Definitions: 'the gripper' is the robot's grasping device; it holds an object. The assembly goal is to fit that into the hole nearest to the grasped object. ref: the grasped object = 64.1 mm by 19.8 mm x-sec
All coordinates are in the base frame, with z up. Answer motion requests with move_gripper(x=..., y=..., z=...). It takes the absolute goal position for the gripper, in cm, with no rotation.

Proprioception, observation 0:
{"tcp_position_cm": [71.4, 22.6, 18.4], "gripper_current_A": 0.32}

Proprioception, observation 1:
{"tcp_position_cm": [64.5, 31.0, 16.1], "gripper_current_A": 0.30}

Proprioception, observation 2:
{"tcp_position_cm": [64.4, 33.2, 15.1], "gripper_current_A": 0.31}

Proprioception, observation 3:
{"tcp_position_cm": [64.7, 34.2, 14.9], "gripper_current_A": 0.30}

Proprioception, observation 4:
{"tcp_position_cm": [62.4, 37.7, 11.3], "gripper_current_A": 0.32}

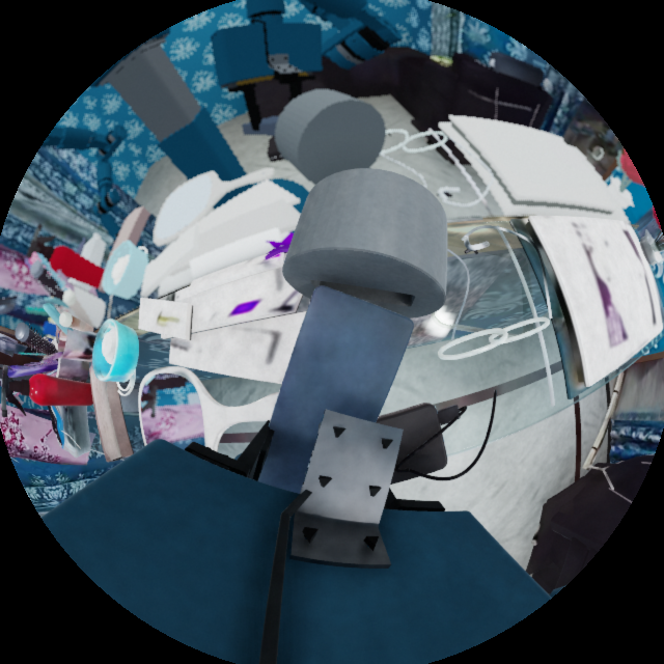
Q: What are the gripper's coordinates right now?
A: [62.4, 37.7, 11.3]

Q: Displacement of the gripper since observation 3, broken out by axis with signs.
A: [-2.3, 3.5, -3.6]
